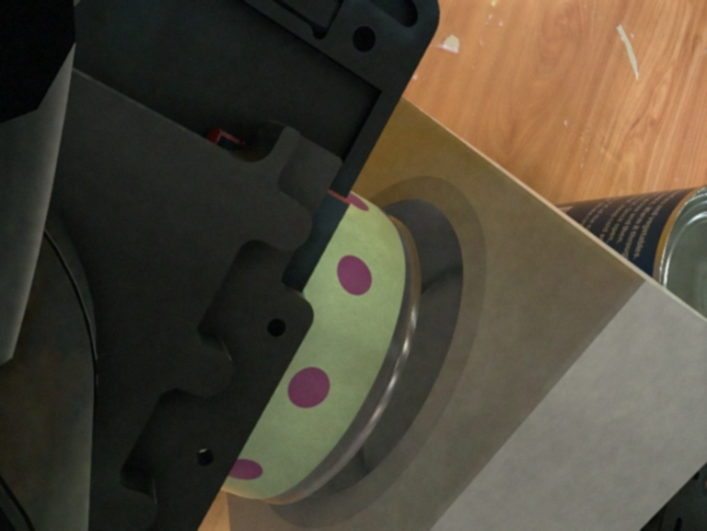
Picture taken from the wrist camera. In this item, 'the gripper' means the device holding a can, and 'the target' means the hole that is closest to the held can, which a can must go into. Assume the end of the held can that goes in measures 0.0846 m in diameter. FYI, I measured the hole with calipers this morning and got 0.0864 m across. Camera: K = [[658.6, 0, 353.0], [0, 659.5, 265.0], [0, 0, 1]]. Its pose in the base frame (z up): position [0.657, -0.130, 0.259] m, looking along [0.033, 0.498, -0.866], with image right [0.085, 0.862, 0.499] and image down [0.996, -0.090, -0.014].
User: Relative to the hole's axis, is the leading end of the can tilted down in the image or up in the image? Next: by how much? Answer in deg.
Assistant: Down, 1.1°
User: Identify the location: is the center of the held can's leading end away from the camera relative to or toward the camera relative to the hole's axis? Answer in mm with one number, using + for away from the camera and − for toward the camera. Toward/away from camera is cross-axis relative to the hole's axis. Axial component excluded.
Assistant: 3.7
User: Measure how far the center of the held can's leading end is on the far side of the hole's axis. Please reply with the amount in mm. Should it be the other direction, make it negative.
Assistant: 3.7
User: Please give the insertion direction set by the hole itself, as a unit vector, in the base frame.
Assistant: [0.50, 0.87, 0.00]
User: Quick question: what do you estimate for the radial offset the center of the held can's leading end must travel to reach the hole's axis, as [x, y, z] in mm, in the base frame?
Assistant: [-5.3, 3.0, 4.4]
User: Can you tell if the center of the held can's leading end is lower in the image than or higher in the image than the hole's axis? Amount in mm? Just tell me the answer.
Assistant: Lower, 6.5 mm
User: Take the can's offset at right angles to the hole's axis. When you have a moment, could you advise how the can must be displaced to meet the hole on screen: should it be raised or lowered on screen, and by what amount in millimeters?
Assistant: Raised, 6.5 mm
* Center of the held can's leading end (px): (321, 350)
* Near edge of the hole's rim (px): (439, 375)
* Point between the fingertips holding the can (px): (118, 243)
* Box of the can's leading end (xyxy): [240, 217, 422, 505]
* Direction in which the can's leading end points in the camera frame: [0.78, 0.44, 0.44]
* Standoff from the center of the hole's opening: 5.0 mm
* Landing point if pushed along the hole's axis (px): (335, 356)
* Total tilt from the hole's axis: 1.1°
